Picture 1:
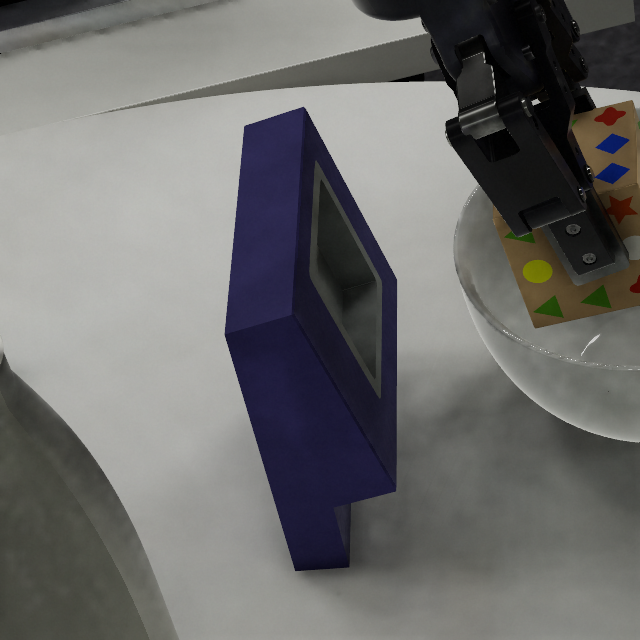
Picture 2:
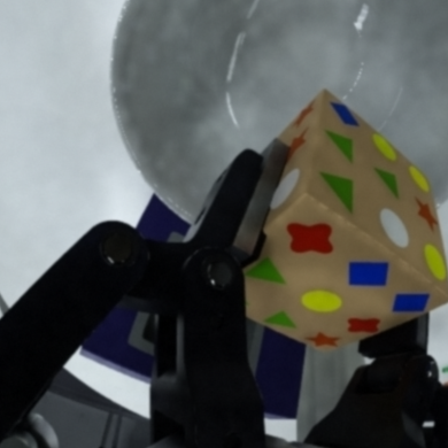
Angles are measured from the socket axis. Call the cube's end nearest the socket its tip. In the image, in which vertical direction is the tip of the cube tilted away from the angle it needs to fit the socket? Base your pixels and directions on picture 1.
Up
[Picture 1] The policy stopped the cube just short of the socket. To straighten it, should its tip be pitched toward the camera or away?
Its tip should be pitched away from the camera.
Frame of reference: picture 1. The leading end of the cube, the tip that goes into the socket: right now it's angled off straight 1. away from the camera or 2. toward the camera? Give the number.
2
